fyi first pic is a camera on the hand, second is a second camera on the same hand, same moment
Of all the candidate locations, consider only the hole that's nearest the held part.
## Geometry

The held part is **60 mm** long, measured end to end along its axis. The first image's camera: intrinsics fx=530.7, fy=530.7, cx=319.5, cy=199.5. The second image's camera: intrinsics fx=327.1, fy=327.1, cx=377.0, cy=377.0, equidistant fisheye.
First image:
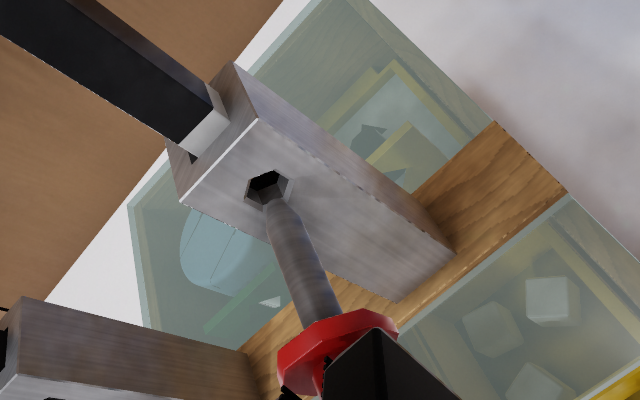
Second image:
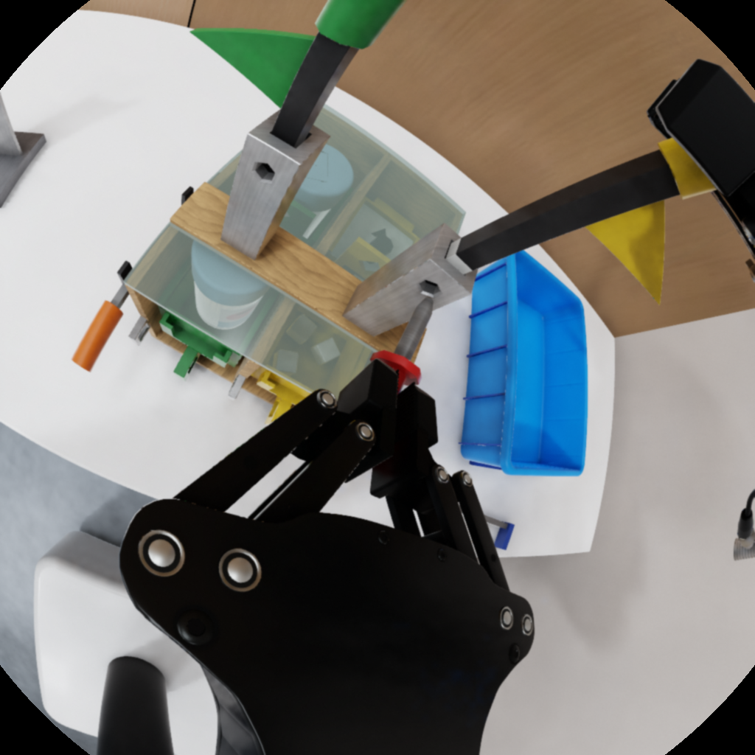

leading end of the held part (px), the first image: (275, 204)
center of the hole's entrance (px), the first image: (268, 190)
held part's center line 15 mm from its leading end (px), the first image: (304, 274)
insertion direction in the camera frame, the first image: [-0.34, -0.65, 0.68]
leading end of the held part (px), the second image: (429, 299)
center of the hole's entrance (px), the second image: (429, 288)
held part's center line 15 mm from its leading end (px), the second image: (412, 334)
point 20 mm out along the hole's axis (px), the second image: (412, 333)
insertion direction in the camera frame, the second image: [0.36, -0.87, 0.33]
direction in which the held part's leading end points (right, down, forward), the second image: [0.43, -0.85, 0.30]
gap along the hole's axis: 0.5 cm
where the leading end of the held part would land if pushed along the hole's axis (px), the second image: (433, 288)
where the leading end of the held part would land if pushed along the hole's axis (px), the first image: (266, 184)
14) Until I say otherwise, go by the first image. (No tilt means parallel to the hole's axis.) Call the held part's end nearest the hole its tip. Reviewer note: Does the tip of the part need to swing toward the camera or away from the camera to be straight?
The tip needs to swing 5° away from the camera.
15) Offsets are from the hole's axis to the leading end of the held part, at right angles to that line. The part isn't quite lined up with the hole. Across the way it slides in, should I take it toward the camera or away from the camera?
away
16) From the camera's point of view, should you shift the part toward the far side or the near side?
The far side
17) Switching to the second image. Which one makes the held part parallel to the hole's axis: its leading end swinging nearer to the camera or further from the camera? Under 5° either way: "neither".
neither
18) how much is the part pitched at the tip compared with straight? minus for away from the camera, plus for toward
+2°
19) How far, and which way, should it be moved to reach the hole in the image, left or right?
1 mm left
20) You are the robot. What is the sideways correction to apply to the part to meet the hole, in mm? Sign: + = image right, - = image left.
-1 mm
